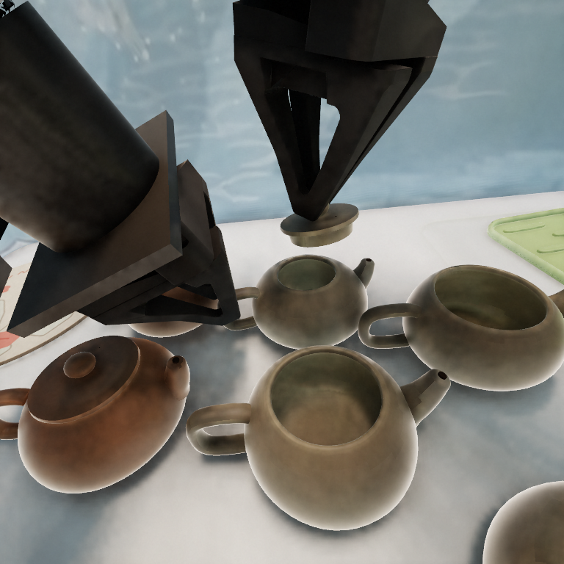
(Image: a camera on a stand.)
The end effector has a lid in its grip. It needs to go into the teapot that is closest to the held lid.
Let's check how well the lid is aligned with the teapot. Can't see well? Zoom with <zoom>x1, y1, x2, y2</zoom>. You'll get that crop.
<zoom>220, 190, 400, 370</zoom>
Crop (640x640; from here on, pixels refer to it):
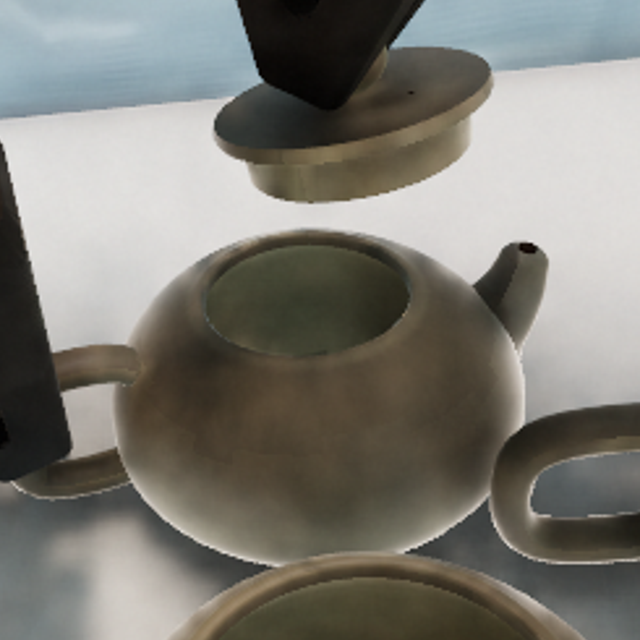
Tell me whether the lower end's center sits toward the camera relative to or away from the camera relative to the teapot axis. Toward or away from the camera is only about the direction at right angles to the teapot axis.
Toward
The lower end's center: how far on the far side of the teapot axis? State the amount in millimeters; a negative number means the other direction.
-12
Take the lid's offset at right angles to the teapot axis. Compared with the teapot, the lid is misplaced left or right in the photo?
Right
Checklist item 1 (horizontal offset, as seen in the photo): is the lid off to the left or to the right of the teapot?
Right
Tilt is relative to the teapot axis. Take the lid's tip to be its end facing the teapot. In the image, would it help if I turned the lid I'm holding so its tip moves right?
No
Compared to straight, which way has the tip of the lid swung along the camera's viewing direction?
Toward the camera
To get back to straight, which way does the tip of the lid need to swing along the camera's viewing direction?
Away from the camera
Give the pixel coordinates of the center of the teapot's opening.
(304, 291)
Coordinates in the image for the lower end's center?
(359, 156)
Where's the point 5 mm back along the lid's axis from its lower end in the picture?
(354, 127)
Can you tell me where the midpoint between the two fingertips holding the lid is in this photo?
(319, 72)
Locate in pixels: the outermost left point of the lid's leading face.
(250, 178)
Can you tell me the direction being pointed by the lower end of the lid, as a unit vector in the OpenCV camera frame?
[0.23, 0.85, 0.46]
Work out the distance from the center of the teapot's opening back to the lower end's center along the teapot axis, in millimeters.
34 mm
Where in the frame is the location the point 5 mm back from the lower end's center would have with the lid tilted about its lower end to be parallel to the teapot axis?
(358, 127)
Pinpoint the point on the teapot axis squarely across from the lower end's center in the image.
(291, 129)
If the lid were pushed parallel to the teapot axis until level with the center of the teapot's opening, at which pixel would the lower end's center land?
(366, 324)
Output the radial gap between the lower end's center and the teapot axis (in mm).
16 mm
